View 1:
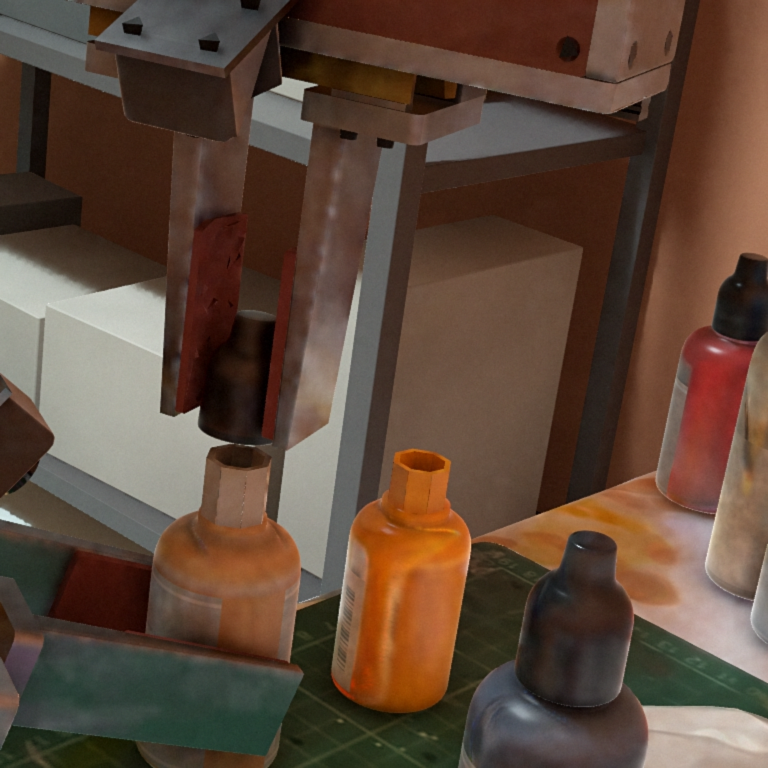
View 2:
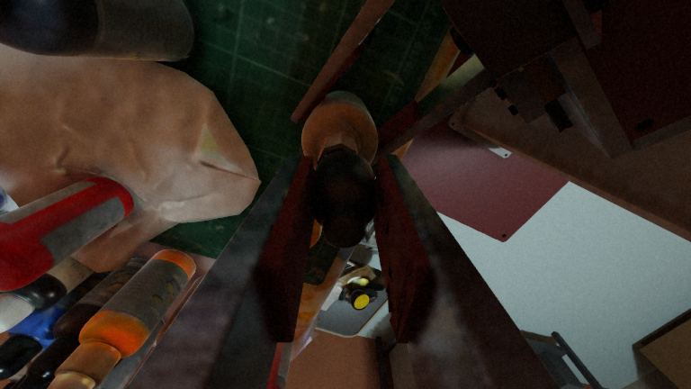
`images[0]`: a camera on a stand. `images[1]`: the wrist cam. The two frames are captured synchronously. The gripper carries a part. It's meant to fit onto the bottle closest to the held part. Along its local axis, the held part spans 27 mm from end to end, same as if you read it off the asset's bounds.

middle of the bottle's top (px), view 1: (239, 456)
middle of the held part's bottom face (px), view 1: (240, 431)
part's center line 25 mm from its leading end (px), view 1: (256, 324)
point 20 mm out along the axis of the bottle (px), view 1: (248, 374)
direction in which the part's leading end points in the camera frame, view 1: [-0.17, 0.95, 0.28]
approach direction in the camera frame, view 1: [-0.13, 0.92, 0.36]
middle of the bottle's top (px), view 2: (339, 164)
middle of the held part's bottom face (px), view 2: (343, 177)
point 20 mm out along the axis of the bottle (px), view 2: (337, 191)
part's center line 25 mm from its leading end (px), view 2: (343, 228)
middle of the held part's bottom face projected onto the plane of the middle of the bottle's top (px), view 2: (343, 171)
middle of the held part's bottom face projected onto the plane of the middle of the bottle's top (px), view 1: (237, 451)

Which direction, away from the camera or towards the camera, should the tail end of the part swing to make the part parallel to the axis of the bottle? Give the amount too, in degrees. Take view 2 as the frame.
towards, 6 deg

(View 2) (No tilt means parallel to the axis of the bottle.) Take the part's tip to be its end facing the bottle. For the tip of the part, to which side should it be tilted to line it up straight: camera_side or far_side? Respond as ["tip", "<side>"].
["tip", "far_side"]

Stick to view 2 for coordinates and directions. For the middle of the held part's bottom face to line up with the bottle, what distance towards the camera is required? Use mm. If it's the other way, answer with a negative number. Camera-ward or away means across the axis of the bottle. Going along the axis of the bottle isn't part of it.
2.6

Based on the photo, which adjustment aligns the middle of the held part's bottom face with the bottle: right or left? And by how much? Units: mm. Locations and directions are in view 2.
left, 1.7 mm

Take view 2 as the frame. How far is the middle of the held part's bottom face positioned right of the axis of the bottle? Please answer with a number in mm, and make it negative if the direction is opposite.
1.7

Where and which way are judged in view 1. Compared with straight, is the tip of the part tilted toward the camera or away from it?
The tip is tilted 5° toward the camera.

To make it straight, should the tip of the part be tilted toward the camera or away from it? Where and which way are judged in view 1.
The tip should be tilted 5° away from the camera.

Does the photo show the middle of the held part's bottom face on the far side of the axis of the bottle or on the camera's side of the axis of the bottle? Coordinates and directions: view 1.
far side

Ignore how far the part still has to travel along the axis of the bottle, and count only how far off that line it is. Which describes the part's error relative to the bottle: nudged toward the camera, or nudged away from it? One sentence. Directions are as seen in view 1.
It's nudged away from the camera.
